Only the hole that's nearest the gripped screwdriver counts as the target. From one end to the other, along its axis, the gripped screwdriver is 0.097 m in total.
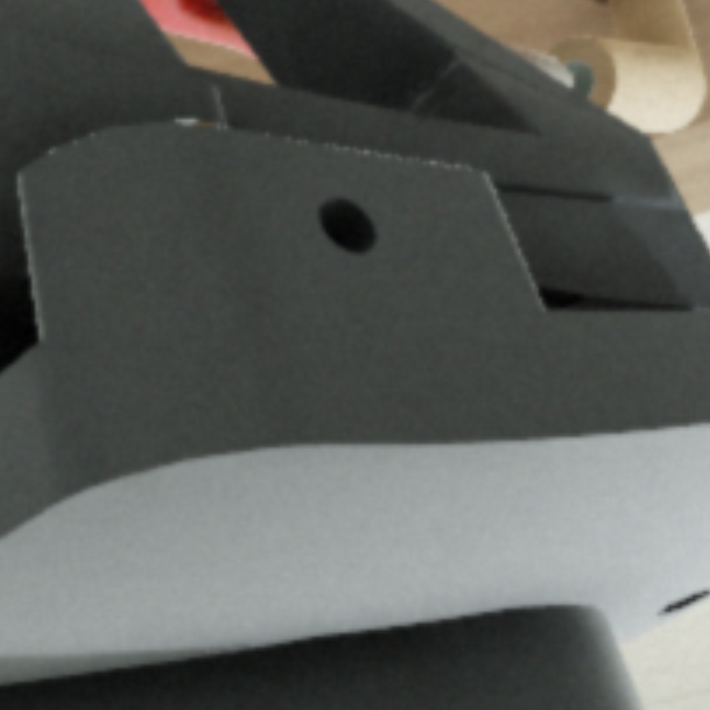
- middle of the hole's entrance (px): (575,83)
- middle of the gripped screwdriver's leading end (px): (569,83)
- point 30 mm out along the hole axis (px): (428,68)
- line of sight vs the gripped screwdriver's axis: 54°
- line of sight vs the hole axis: 33°
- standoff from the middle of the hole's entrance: 5.6 mm
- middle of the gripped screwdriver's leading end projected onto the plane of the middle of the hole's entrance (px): (593,85)
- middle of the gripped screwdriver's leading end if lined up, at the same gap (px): (551,81)
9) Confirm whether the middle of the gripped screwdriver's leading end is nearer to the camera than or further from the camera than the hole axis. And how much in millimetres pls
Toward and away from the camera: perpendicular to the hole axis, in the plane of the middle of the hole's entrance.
2.8 mm nearer
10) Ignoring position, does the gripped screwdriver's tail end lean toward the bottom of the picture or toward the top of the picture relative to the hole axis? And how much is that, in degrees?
Unclear from this view: probably between 31° up and 8° down. I'd look again from closer, or from another side.
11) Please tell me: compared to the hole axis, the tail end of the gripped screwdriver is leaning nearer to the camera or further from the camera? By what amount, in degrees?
Unclear from this view: somewhere between 6° further and 45° further. A closer look or another angle would help.
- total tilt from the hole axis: 24°
